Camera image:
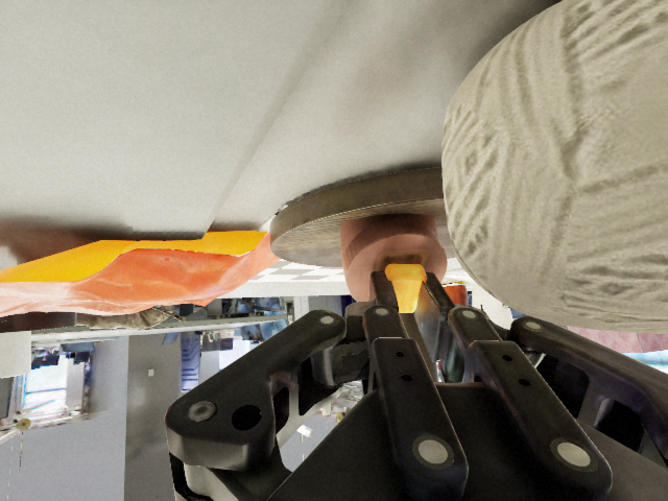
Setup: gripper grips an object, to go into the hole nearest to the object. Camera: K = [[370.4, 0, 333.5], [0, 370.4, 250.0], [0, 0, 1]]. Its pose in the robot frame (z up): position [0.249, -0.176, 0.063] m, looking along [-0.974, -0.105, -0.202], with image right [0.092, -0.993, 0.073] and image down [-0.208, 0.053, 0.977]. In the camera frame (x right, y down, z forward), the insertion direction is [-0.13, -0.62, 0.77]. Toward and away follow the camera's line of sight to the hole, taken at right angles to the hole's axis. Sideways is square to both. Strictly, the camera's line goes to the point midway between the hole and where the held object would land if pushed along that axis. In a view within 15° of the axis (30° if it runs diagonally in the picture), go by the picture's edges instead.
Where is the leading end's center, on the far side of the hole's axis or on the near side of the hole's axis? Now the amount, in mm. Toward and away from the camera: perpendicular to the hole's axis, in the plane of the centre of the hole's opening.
Near side, 0.1 mm

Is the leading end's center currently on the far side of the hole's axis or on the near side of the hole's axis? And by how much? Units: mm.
Near side, 0.1 mm

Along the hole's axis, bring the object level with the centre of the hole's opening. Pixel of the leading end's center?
[397, 275]

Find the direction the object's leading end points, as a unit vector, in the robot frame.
[-0.69, -0.14, -0.71]

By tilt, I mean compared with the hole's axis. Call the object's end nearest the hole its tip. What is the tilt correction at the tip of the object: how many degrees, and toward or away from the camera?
8.0° toward the camera

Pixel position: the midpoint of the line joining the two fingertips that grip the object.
[399, 292]

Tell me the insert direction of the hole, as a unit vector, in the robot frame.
[-0.63, 0.02, -0.77]

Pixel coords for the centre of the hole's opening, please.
[397, 275]

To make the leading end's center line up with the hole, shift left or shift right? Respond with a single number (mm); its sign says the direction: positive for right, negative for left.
-0.1

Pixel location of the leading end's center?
[399, 280]

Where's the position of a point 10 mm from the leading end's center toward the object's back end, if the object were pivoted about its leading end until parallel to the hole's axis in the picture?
[406, 296]

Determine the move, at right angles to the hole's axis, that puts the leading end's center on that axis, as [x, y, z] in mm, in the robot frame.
[-0.1, 0.1, 0.1]

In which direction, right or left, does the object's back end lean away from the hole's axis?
Left

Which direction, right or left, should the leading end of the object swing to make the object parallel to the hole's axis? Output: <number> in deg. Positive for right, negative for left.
-6.2

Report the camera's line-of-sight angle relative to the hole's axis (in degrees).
46.0 degrees

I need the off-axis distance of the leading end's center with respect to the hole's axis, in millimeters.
0.2 mm
